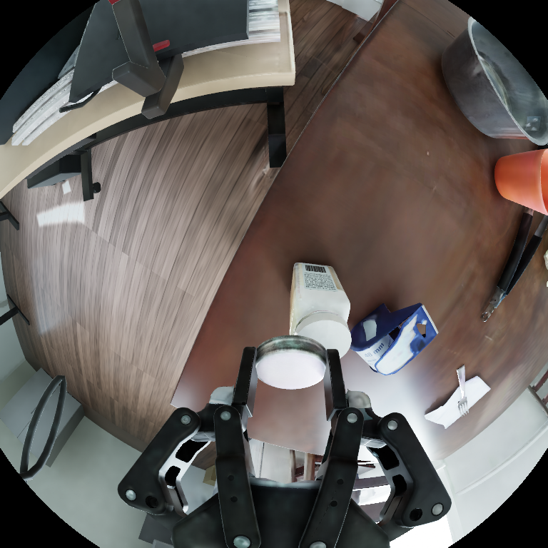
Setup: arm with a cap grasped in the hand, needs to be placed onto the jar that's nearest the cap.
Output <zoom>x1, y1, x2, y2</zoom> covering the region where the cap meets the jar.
<zoom>190, 280, 370, 460</zoom>
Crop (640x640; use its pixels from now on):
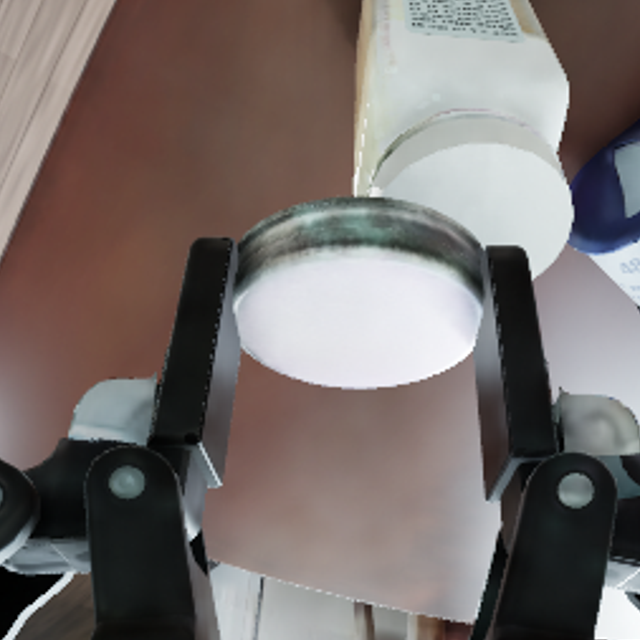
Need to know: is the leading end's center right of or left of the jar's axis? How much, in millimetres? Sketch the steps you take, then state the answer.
Leading end at (359, 278), jar at (472, 228)
Gap along the axis ≈ 13.5 mm
Pushed straight on, it lands at (359, 230)
Its miss has a component of 112.7 px left
Scale that way ≈ 5.38 px/mm
Offset = 112.7 / 5.38 = 20.9 mm
Answer: Left, 20.9 mm
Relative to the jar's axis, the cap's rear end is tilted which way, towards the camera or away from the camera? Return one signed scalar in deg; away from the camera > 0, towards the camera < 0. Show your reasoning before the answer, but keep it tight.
Leading end at (359, 278)
10 mm back along its center line: (357, 326)
If it were straight, that would be at (358, 319)
The difference has a component of 7.8 px away from the camera
At about 4.16 px/mm, that's 7.8 / 4.16 = 1.9 mm
Its rear end leans asin(1.9 / 10) = 11° that way, so its leading end points towards the camera
Answer: 11
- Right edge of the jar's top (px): (573, 215)
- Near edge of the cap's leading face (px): (343, 193)
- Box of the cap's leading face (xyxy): [229, 194, 489, 343]
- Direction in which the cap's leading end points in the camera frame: [0.08, -0.53, 0.84]
